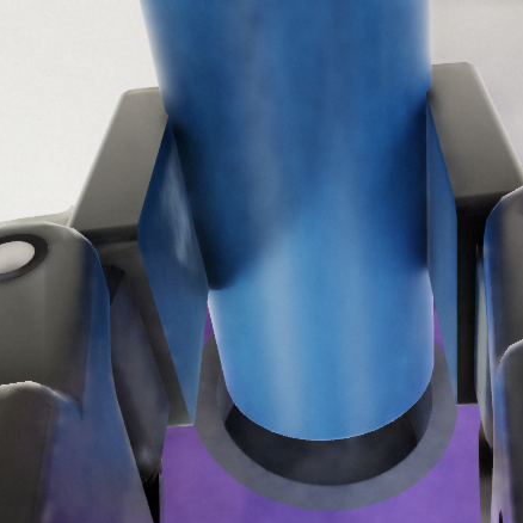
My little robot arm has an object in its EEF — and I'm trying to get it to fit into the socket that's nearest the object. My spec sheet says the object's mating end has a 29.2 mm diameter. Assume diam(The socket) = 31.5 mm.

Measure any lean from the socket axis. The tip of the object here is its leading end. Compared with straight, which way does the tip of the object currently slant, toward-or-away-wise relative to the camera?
Toward the camera

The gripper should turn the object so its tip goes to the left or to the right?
So the tip goes to the left.

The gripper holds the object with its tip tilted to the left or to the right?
The tip is tilted to the right.

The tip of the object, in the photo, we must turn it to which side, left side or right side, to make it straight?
left
